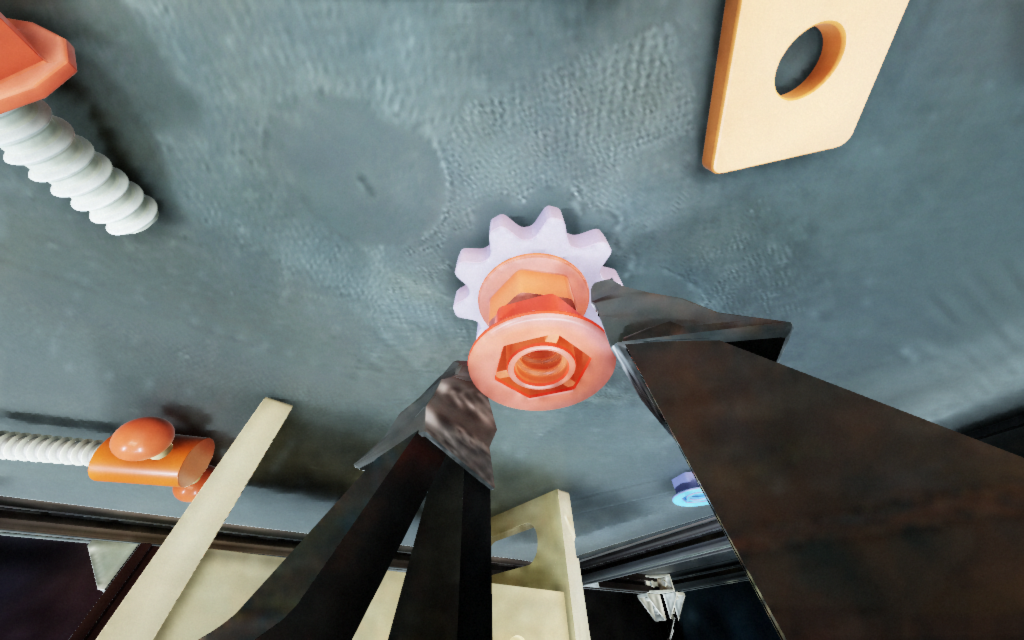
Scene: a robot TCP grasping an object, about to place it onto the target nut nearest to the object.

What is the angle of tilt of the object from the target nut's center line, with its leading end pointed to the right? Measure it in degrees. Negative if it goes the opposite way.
0

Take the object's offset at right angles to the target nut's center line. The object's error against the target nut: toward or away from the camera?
Toward

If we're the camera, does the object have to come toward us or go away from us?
away from us

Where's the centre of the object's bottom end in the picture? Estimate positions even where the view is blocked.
x=537, y=333

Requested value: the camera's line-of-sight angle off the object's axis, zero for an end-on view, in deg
44

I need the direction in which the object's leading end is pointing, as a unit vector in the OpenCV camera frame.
[-0.01, -0.66, 0.75]

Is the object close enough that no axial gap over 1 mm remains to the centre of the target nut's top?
no

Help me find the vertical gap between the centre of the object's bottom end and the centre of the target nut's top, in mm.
4.4

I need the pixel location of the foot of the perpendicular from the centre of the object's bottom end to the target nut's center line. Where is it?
x=537, y=339

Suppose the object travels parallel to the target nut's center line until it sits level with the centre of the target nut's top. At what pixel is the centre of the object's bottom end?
x=536, y=322
